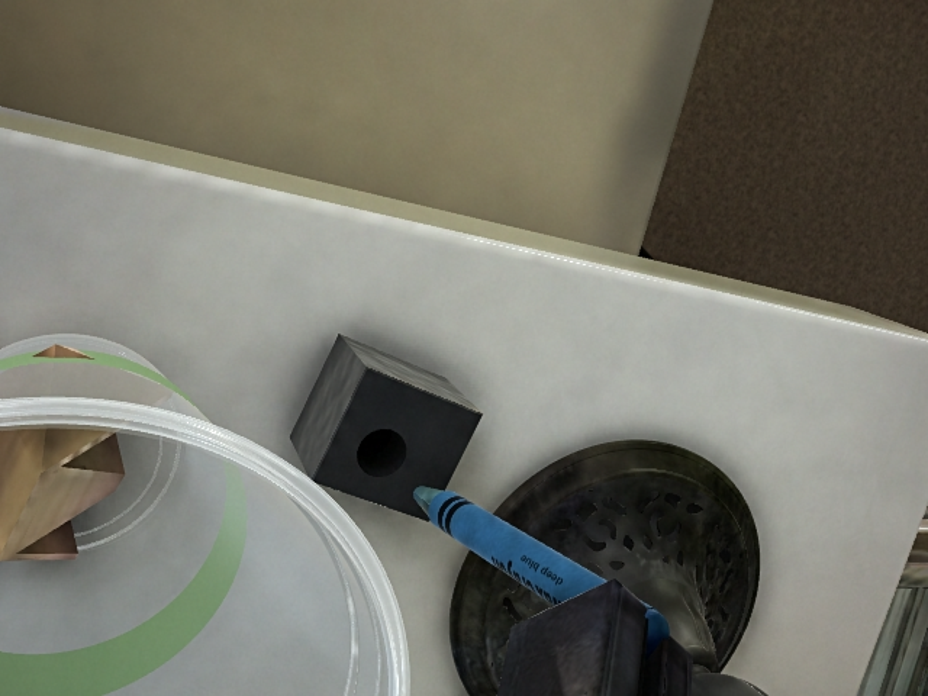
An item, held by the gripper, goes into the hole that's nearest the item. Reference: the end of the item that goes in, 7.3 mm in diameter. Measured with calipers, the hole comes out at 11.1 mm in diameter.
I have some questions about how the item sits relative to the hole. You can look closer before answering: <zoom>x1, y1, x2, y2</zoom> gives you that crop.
<zoom>300, 380, 500, 580</zoom>
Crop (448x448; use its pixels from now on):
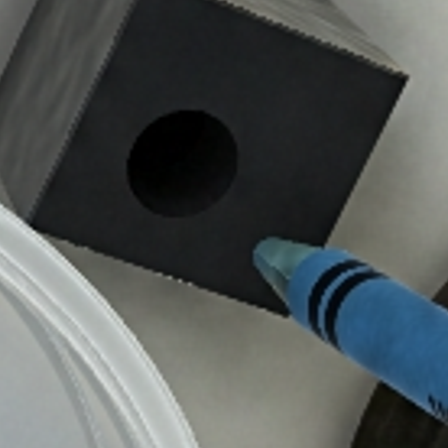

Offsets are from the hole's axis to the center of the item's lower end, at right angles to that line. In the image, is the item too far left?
No

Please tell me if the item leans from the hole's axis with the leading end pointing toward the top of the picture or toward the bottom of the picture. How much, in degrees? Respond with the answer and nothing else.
7° down

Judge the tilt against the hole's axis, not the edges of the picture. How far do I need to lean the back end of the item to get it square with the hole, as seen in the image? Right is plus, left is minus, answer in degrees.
-8°

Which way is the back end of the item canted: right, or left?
It's canted right.

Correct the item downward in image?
No

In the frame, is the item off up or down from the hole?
down

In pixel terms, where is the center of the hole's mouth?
(183, 164)

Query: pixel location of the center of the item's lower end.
(267, 253)

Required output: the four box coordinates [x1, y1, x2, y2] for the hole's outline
[127, 110, 238, 217]

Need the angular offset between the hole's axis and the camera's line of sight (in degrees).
26

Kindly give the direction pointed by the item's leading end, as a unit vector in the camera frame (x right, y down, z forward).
[-0.45, -0.13, 0.88]

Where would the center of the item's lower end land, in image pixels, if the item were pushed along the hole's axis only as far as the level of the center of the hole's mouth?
(245, 223)

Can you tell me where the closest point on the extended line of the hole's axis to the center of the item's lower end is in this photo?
(203, 193)

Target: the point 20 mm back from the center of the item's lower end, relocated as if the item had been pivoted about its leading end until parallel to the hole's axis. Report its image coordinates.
(332, 344)
